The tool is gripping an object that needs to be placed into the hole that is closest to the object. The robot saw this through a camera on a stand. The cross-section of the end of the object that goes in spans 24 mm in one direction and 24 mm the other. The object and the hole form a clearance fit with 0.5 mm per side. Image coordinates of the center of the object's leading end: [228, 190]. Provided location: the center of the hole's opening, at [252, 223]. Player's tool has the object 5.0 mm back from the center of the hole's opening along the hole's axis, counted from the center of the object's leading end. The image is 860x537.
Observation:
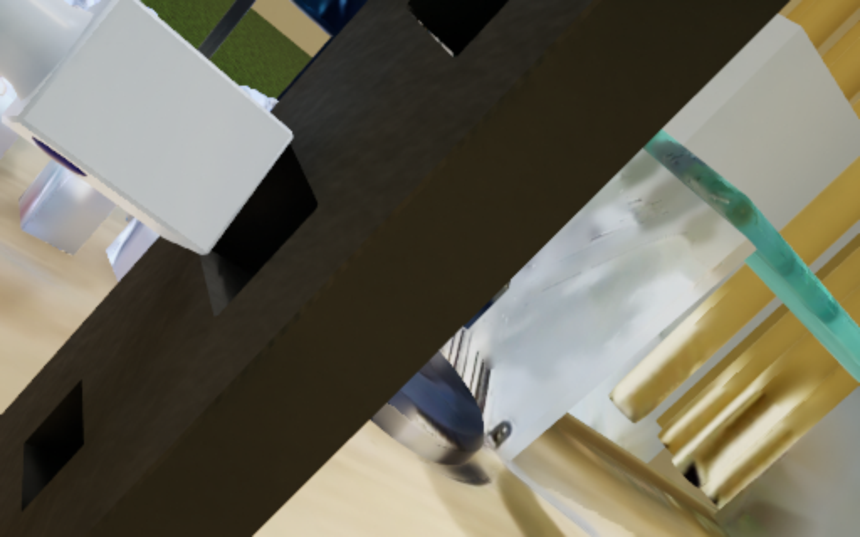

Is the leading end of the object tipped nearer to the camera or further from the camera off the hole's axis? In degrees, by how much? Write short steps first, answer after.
If it were straight, the object would be seen about 67° from end-on
It's seen about 74° from end-on
Its back end leans 74 - 67 = 7° further from the camera, so its leading end points nearer to the camera
=> Nearer, 7°
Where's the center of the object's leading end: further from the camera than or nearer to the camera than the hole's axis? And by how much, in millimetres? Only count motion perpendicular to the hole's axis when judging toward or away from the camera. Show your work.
Leading end at [228, 190], hole at [252, 223]
Gap along the axis ≈ 5.0 mm
Pushed straight in, it lands at [251, 205]
Its miss has a component of 11.1 px further from the camera
Scale that way ≈ 2.57 px/mm
Offset = 11.1 / 2.57 = 4.3 mm
=> Further, 4.3 mm
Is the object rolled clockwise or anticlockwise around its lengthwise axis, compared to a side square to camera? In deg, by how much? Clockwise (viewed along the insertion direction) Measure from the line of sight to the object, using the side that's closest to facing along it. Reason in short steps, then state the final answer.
Across its leading end, its midline runs from [185, 248] to [270, 133]
Square to the camera, that would run from [182, 246] to [273, 134]
So it's rolled about 8° anticlockwise
=> Anticlockwise, 8°
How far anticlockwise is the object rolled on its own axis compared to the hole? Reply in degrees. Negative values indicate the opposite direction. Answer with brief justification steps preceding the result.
Across its leading end, its midline runs from [185, 248] to [270, 133]
Matched to the hole, that would run from [181, 239] to [277, 139]
So it's rolled about 24° anticlockwise
=> 24
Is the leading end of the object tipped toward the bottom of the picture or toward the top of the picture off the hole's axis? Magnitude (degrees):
Down, 4°
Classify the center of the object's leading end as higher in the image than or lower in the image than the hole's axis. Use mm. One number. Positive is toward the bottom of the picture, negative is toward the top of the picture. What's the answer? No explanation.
-2.4
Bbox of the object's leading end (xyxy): [166, 132, 297, 257]
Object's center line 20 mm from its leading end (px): [129, 112]
